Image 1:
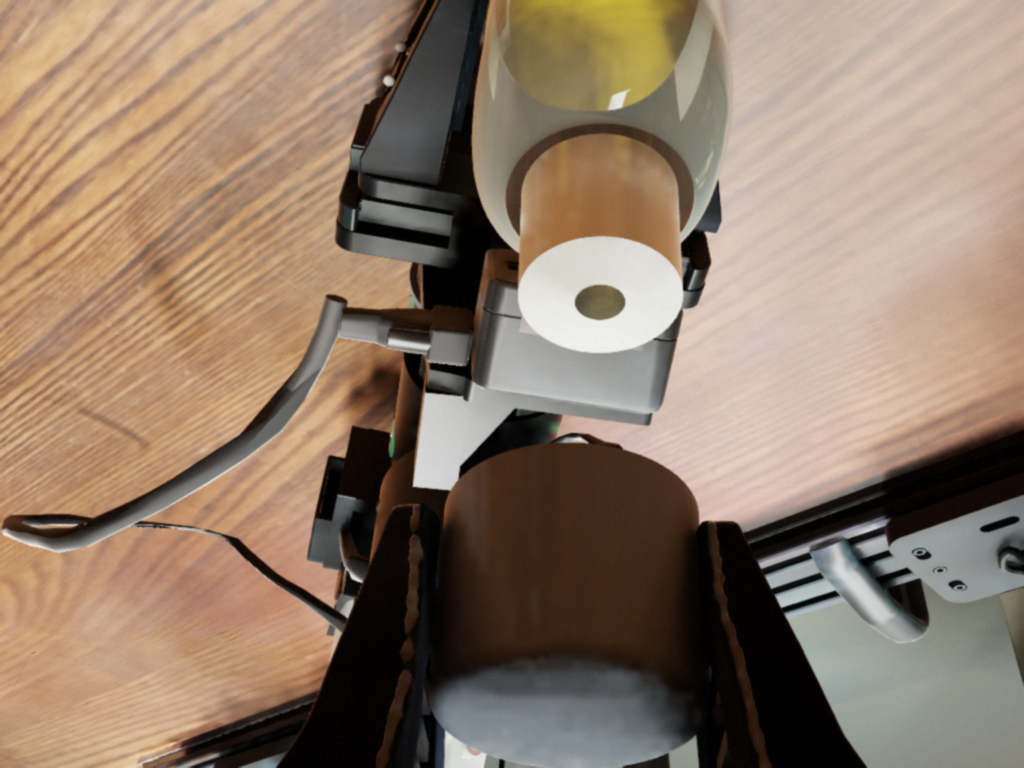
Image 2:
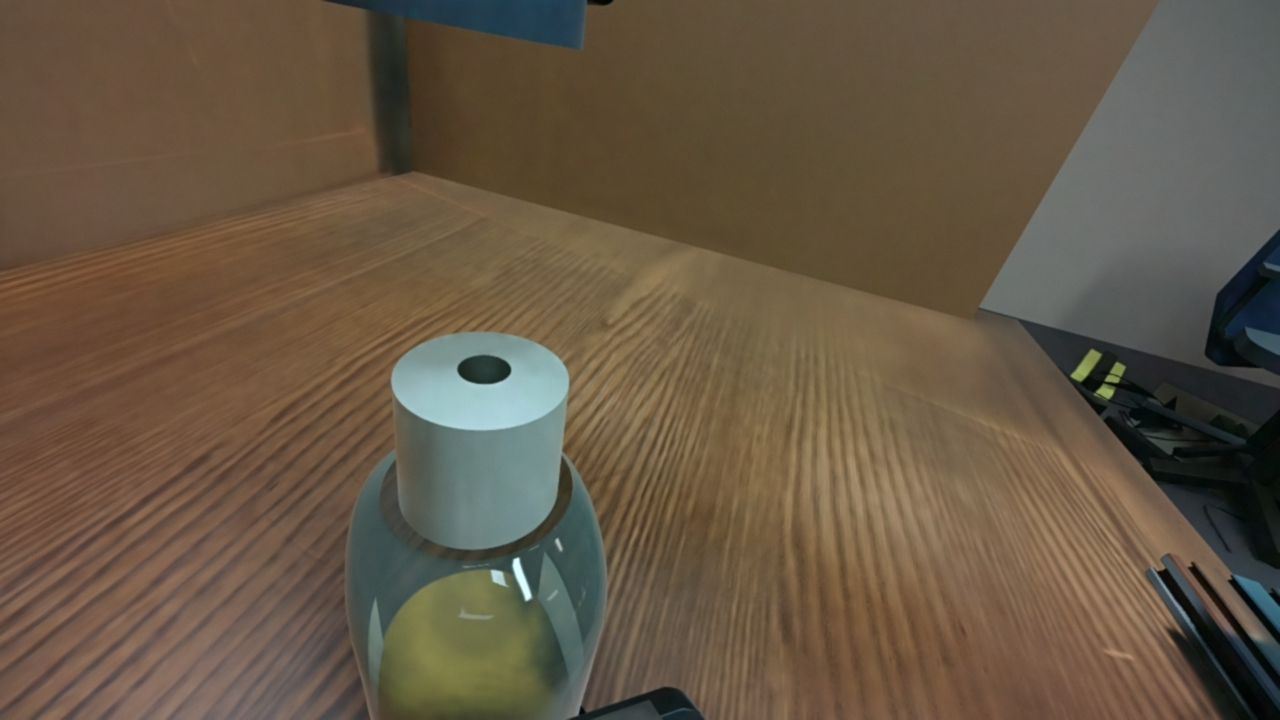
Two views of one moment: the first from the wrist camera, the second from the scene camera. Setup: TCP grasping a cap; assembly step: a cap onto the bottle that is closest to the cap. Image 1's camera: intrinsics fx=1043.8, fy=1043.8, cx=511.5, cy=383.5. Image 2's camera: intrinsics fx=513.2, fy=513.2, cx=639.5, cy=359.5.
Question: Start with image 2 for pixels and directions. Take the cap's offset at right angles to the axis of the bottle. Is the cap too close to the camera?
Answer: No.
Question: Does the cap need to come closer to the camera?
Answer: Yes.
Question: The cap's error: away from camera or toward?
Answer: Away from the camera.
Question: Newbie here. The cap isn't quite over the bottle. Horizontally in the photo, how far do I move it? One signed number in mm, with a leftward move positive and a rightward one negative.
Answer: -5.6 mm
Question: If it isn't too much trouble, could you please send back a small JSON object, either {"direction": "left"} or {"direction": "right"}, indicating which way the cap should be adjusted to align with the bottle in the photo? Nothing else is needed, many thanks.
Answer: {"direction": "right"}
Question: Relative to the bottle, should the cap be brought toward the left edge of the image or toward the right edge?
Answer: It should be brought toward the right edge.
